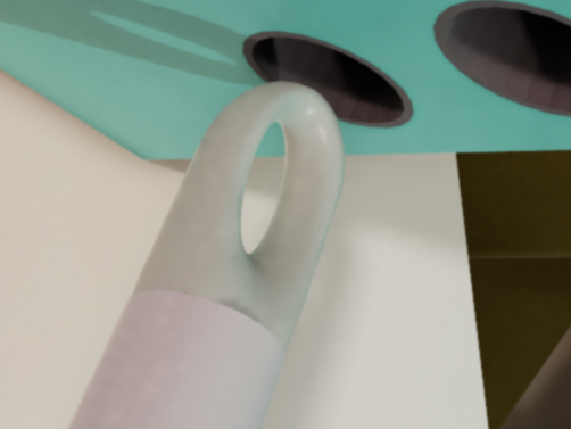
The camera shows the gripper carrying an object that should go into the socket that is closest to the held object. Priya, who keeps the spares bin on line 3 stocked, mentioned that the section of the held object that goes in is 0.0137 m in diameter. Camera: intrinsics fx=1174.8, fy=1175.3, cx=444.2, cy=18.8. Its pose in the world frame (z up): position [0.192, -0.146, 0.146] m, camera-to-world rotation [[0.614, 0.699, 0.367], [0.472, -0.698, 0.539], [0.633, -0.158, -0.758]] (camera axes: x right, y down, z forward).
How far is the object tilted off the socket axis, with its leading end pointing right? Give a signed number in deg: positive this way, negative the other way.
-2
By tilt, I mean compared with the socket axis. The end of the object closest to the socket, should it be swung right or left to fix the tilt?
It should be swung right.
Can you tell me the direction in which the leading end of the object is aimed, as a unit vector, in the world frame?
[-0.14, 0.97, -0.21]
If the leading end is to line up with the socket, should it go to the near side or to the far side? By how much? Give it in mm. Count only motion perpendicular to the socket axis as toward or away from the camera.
1 mm to the near side
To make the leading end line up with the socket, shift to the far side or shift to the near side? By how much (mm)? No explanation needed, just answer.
1 mm to the near side
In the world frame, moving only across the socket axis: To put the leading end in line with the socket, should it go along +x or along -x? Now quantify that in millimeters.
1 mm +x
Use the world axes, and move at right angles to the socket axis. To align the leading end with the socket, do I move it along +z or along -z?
+z
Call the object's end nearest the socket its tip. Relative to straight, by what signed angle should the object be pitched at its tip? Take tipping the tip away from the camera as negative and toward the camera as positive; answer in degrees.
+12°
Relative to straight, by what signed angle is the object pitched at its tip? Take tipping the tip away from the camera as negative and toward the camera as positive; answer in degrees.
-12°
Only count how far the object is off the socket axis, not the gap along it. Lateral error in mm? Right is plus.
-2 mm
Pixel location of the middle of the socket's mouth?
(327, 81)
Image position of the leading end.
(301, 93)
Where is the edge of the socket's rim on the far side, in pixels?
(315, 107)
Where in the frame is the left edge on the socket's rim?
(252, 48)
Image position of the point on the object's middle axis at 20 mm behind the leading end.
(226, 281)
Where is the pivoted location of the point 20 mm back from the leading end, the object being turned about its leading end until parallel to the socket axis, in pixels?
(210, 292)
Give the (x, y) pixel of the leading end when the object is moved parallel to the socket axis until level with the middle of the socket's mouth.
(309, 76)
